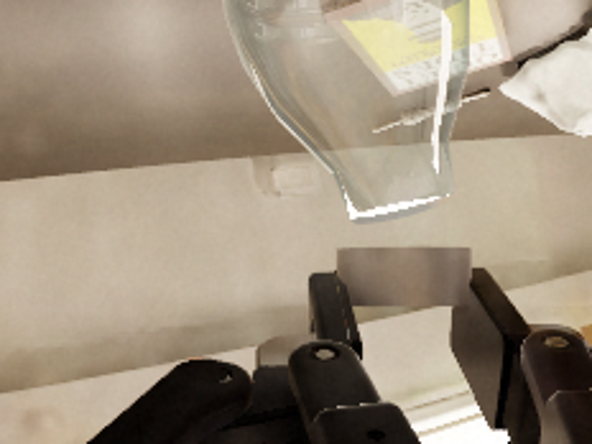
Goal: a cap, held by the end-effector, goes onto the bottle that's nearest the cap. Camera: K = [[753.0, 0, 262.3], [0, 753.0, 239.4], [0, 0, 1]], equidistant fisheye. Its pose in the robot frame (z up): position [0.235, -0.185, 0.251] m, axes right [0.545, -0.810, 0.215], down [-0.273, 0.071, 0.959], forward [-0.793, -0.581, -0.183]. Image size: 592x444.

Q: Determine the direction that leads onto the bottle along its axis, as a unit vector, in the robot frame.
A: [0.00, 0.00, -1.00]
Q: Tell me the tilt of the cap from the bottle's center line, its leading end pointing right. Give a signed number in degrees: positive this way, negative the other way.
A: 14
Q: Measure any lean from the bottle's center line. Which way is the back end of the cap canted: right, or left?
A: It's canted left.
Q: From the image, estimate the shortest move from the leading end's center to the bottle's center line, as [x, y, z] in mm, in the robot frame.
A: [-3.0, -6.6, 0.0]
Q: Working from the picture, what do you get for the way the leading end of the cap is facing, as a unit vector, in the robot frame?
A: [0.24, -0.10, -0.97]
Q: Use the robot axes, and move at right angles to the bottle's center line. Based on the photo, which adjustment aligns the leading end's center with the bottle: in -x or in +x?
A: -x
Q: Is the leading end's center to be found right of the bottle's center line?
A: No
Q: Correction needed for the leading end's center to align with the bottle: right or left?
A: Right
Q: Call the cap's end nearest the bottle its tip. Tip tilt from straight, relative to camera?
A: 5° toward the camera.
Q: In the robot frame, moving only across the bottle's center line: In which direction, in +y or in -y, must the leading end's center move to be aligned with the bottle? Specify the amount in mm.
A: -y, 6.6 mm
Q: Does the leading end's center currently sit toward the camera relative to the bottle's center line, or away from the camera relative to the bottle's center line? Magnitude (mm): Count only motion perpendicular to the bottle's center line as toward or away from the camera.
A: Hard to tell from this view: somewhere between 16.0 mm toward and 2.0 mm toward. A closer look or another angle would help.
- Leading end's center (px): [403, 248]
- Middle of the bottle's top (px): [403, 208]
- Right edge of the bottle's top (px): [457, 194]
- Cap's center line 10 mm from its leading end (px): [403, 294]
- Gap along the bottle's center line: 10.0 mm
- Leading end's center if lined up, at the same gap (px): [414, 250]
